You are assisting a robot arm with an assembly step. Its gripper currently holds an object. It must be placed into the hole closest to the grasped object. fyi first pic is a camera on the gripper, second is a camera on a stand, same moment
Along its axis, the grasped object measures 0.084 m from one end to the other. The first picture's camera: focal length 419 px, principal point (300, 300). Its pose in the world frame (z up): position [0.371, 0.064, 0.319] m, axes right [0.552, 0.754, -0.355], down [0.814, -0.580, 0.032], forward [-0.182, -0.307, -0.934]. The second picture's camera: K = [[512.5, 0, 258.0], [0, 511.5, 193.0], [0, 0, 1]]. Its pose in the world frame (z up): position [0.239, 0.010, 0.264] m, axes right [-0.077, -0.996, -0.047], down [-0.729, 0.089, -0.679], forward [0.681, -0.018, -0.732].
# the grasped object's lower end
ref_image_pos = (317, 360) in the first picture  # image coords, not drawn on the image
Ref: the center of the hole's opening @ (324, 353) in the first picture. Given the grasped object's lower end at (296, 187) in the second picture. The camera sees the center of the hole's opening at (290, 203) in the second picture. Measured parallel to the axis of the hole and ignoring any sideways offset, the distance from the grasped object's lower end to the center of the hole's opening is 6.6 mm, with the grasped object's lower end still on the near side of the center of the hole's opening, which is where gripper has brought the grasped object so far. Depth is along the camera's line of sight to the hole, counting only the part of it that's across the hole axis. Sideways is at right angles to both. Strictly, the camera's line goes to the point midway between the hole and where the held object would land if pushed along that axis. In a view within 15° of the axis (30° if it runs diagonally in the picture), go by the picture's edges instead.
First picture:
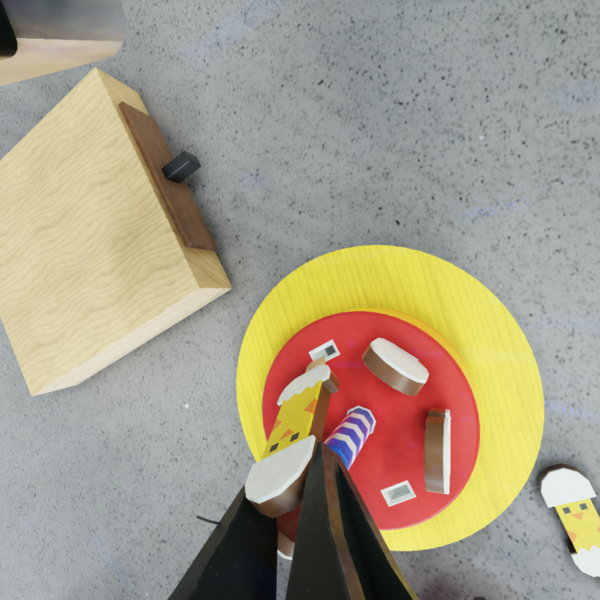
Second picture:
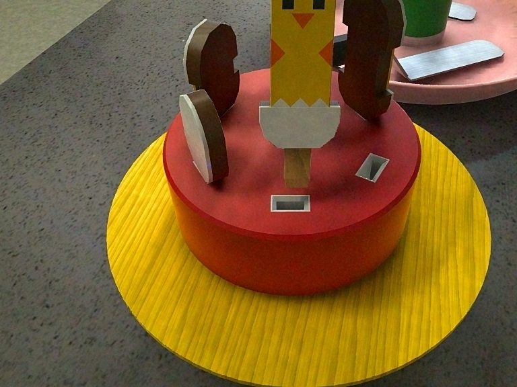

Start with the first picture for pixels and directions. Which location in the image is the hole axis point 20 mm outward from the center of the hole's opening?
(310, 360)
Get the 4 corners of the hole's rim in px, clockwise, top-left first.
(311, 353), (331, 342), (337, 353), (316, 364)
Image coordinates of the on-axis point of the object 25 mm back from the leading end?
(308, 390)
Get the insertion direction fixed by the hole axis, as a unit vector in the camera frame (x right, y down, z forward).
[0.36, -0.03, 0.93]
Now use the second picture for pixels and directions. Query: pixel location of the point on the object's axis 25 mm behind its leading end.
(298, 118)
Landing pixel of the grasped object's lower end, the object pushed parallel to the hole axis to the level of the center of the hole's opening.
(296, 199)
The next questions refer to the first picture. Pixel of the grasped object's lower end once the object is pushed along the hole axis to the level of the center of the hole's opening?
(321, 358)
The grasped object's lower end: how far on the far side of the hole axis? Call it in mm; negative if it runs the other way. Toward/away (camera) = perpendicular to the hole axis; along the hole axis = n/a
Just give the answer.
2.2
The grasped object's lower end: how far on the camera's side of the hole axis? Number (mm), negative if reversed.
-2.2
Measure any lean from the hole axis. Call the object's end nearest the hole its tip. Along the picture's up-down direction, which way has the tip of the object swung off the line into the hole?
Upward
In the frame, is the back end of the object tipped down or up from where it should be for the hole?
down
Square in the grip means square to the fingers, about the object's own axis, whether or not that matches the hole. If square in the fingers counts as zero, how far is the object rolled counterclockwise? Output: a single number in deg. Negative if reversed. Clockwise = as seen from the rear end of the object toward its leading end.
-1
